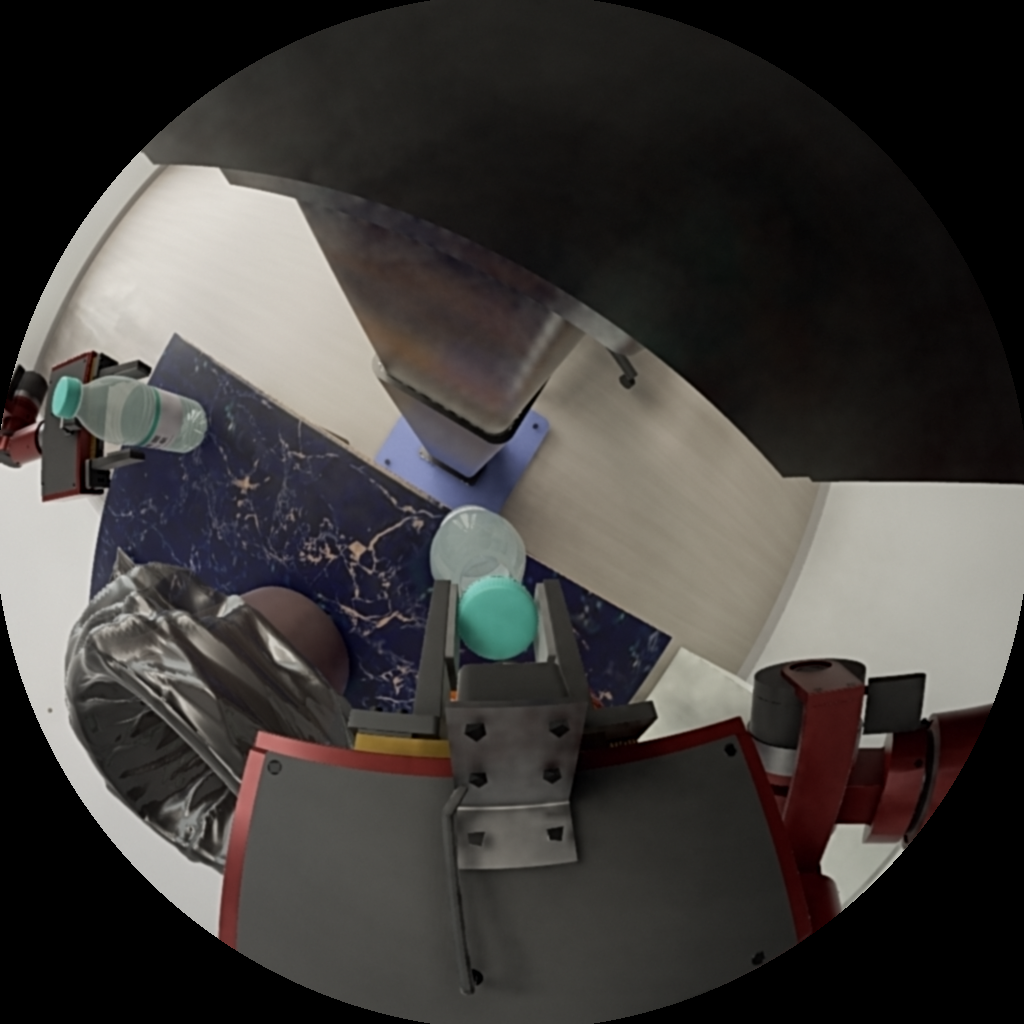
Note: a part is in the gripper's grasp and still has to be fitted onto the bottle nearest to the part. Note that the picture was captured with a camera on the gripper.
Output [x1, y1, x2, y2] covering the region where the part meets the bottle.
[400, 520, 550, 670]
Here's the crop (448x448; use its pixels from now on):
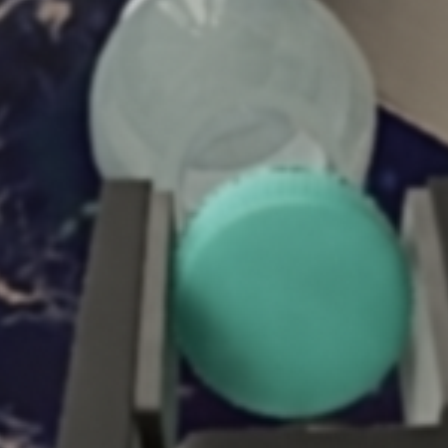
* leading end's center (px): (288, 276)
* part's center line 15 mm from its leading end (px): (293, 306)
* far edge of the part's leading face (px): (323, 376)
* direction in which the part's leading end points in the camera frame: [-0.09, 0.01, 1.00]
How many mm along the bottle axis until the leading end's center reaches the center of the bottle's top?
Hard to tell when looking along the axis: about 23 to 42 mm. A look from the side would settle it.
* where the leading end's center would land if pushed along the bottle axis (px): (269, 222)
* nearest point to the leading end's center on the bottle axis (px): (270, 227)
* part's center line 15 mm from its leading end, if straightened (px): (301, 312)
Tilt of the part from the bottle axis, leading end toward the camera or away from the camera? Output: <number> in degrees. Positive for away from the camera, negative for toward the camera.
5
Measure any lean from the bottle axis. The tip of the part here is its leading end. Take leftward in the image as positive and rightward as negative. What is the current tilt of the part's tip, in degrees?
-3°
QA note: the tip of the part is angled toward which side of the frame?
Right
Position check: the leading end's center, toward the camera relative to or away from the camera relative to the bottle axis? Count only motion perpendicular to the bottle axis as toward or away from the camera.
away
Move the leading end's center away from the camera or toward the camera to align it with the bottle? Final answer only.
toward
